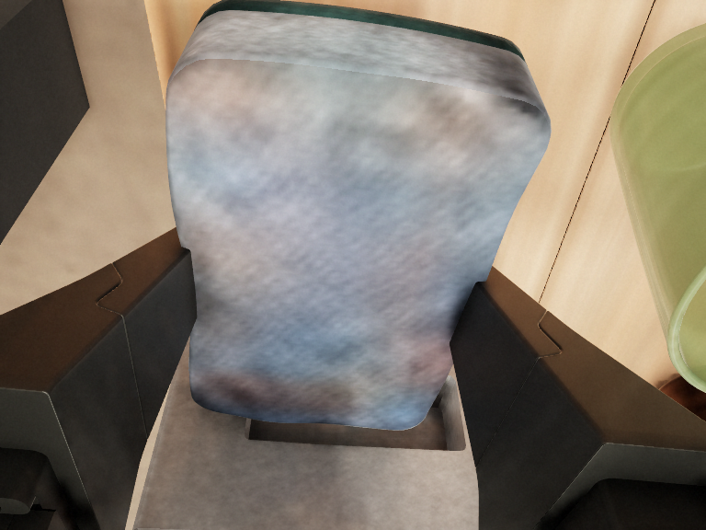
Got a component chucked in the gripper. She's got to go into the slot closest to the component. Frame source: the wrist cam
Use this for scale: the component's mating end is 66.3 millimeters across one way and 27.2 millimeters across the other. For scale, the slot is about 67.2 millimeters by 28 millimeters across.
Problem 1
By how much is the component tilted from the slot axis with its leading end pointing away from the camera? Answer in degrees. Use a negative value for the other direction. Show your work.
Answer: If it were straight, the component would be seen about 34° from end-on
It's seen about 33° from end-on
Its rear end leans 34 - 33 = 1° nearer to the camera, so its leading end points further from the camera
=> 1
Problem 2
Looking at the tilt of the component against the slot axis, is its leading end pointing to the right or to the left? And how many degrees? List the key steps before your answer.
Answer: Leading end at (310, 388)
50 mm back along its center line: (329, 274)
If it were straight, that would be at (325, 271)
The difference has a component of 4.3 px to the right
At about 4.1 px/mm, that's 4.3 / 4.1 = 1.0 mm
Its rear end leans asin(1.0 / 50) = 1° that way, so its leading end points to the left
=> 1° left
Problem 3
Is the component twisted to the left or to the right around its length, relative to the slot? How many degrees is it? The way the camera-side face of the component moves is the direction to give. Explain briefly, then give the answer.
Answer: Across its leading end, its midline runs from (224, 380) to (395, 396)
Matched to the slot, that would run from (223, 382) to (395, 394)
So it's rolled about 1° to the left
=> 1° left
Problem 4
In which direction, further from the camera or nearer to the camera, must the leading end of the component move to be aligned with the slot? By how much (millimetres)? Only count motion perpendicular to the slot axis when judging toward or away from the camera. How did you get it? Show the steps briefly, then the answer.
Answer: Leading end at (310, 388), slot at (356, 405)
Gap along the axis ≈ 7.9 mm
Pushed straight in, it lands at (309, 403)
Its miss has a component of 5.5 px nearer to the camera
Scale that way ≈ 2.74 px/mm
Offset = 5.5 / 2.74 = 2.0 mm
=> 2.0 mm further
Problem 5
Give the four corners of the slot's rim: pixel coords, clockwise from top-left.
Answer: (254, 362), (454, 376), (467, 452), (243, 440)
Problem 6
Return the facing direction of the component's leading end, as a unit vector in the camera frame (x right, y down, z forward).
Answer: [-0.14, 0.70, 0.70]
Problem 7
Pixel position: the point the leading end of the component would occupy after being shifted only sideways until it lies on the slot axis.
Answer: (359, 391)
